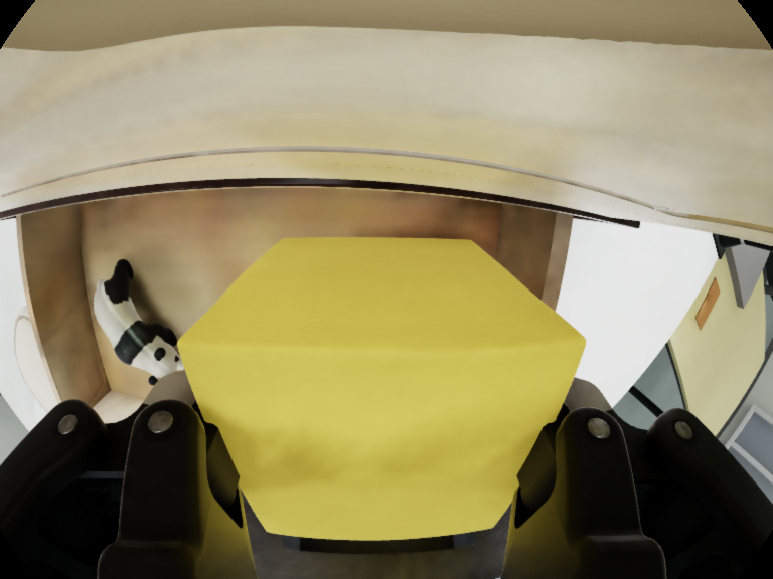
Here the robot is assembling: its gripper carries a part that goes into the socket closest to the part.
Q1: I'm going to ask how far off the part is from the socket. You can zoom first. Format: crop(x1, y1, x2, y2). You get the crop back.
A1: crop(170, 169, 580, 579)
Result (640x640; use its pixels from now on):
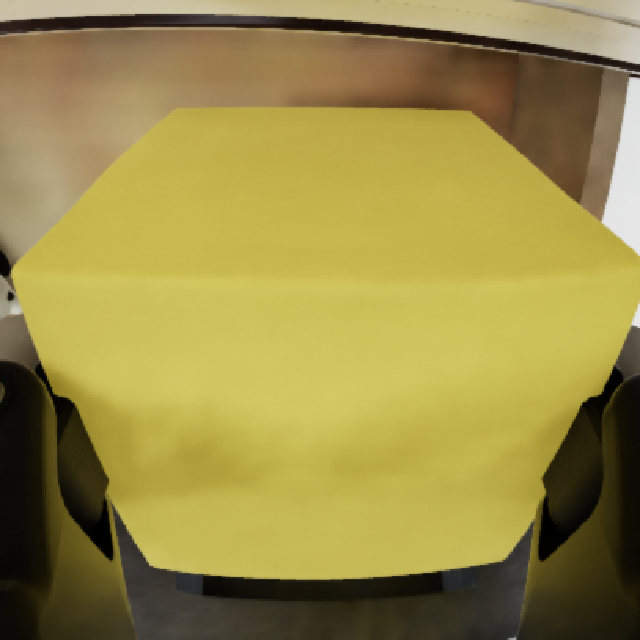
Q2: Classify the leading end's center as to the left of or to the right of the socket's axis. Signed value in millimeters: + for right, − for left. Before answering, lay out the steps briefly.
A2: Leading end at (324, 445), socket at (324, 464)
Gap along the axis ≈ 12.0 mm
Pushed straight in, it lands at (322, 463)
Its miss has a component of 2.2 px left
Scale that way ≈ 4.53 px/mm
Offset = 2.2 / 4.53 = 0.5 mm
=> -0.5
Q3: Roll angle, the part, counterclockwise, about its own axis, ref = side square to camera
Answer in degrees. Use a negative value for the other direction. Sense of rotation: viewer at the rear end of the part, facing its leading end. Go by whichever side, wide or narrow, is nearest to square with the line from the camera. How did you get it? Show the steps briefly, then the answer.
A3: Across its leading end, its midline runs from (179, 439) to (467, 436)
Square to the camera, that would run from (180, 436) to (468, 440)
So it's rolled about 2° counterclockwise
=> +2
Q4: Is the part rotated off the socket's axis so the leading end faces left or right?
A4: right
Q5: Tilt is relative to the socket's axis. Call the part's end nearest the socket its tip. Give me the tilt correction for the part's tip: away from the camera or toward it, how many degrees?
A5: Away from the camera, 16°
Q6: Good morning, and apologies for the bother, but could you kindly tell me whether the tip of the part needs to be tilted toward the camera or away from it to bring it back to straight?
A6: Away
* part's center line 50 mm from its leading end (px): (326, 226)
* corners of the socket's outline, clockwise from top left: (202, 345), (438, 347), (479, 586), (173, 592)
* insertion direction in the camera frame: [-0.06, 0.78, 0.62]
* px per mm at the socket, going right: 4.5
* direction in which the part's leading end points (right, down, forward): [-0.02, 0.92, 0.38]
